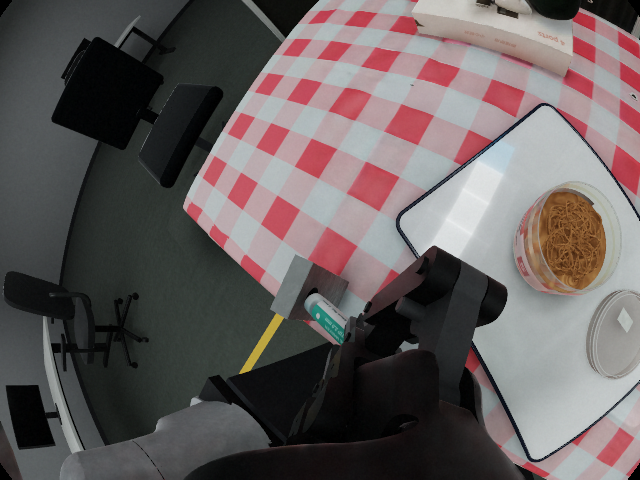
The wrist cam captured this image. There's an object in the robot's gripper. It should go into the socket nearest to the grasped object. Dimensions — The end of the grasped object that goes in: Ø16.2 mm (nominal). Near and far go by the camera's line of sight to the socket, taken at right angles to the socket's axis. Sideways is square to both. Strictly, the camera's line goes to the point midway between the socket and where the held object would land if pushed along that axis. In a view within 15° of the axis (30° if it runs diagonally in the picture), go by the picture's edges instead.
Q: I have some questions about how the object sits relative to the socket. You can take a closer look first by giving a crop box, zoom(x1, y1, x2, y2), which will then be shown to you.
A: zoom(290, 250, 390, 350)
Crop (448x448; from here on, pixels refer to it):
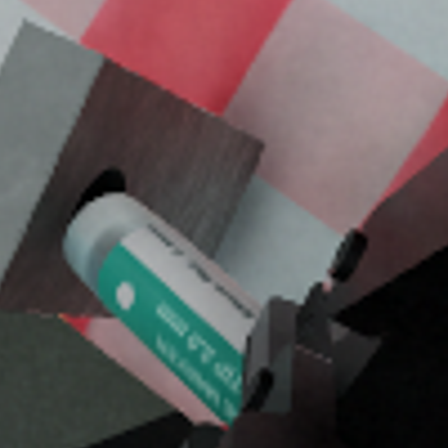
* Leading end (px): (100, 229)
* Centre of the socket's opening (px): (96, 212)
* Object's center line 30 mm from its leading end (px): (208, 331)
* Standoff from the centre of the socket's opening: 5.6 mm
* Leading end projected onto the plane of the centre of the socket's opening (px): (73, 216)
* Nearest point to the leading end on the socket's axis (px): (123, 226)

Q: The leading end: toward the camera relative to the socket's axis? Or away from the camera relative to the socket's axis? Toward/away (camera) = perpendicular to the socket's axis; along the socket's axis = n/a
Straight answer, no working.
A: Toward

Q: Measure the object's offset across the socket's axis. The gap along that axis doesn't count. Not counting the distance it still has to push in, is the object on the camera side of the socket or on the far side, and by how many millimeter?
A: On the camera side, 7.7 mm.

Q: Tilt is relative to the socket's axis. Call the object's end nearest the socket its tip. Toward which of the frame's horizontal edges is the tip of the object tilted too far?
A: Toward the top edge

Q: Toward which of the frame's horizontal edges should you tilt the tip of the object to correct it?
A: Toward the bottom edge

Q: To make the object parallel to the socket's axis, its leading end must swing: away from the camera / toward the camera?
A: Toward

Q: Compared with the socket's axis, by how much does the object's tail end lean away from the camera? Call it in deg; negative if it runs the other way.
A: -18.8
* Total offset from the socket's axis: 8.1 mm
